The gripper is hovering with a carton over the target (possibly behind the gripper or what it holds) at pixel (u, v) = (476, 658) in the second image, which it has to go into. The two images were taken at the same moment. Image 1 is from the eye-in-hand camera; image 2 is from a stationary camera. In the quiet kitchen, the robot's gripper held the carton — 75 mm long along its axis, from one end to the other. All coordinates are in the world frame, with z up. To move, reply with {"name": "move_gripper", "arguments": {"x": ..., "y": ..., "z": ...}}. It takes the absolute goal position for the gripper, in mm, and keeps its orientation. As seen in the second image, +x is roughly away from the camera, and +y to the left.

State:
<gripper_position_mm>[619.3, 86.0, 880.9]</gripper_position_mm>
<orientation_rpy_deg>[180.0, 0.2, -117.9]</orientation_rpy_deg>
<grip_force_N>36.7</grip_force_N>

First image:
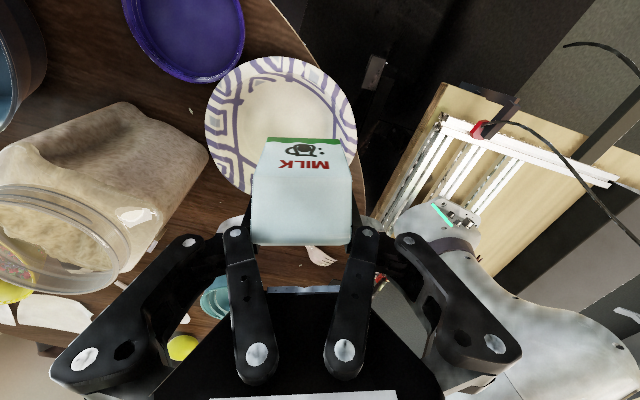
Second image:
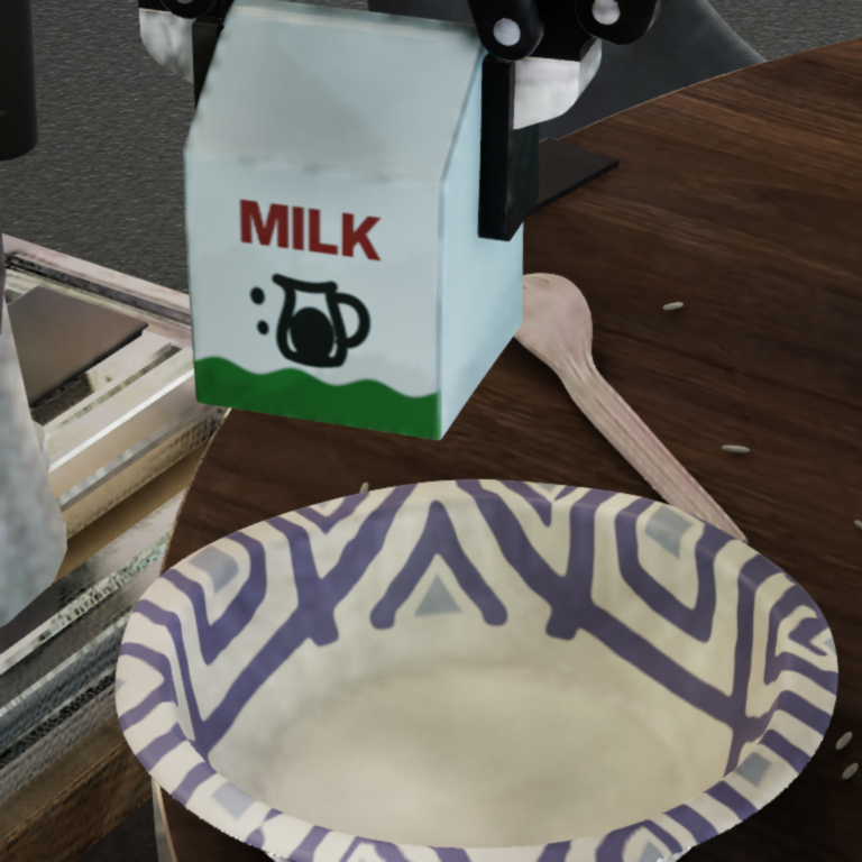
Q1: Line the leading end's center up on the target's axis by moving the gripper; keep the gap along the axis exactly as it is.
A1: {"name": "move_gripper", "arguments": {"x": 617.4, "y": 63.5, "z": 880.9}}
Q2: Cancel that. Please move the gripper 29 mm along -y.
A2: {"name": "move_gripper", "arguments": {"x": 619.3, "y": 57.0, "z": 880.9}}
